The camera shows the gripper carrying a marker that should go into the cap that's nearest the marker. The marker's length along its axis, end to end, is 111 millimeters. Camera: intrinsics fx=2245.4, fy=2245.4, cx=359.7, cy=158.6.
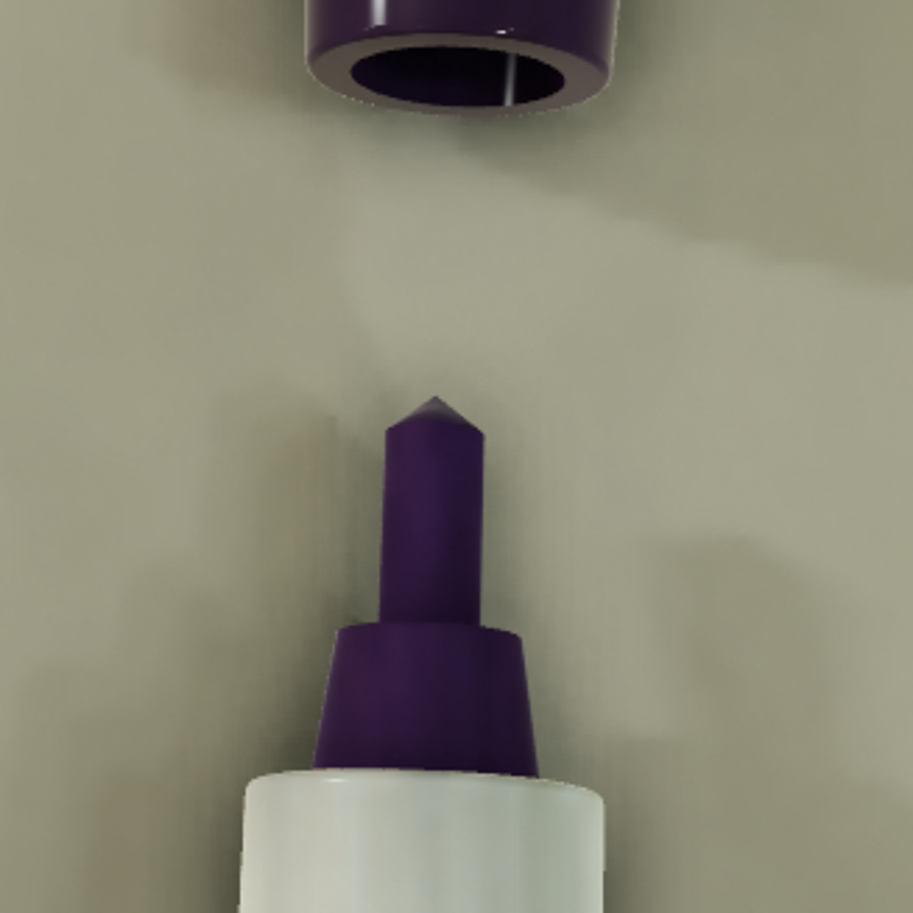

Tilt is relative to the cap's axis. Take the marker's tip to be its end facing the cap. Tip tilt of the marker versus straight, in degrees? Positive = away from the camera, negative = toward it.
+7°
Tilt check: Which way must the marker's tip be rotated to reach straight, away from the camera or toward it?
The tip must be rotated 7° toward the camera.
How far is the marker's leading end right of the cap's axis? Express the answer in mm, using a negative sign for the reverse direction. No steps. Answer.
-0.3
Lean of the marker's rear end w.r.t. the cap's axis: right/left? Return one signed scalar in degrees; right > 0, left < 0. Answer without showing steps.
1
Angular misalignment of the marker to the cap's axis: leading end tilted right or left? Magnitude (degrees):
Left, 1 degree
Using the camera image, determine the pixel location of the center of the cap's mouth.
(457, 78)
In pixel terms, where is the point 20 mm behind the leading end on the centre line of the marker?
(423, 808)
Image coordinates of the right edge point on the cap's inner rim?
(566, 83)
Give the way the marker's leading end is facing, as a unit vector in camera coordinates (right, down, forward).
[0.04, -0.93, 0.35]
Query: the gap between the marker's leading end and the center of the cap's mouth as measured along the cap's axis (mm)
16.7 mm
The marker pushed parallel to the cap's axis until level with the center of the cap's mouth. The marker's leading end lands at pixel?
(451, 76)
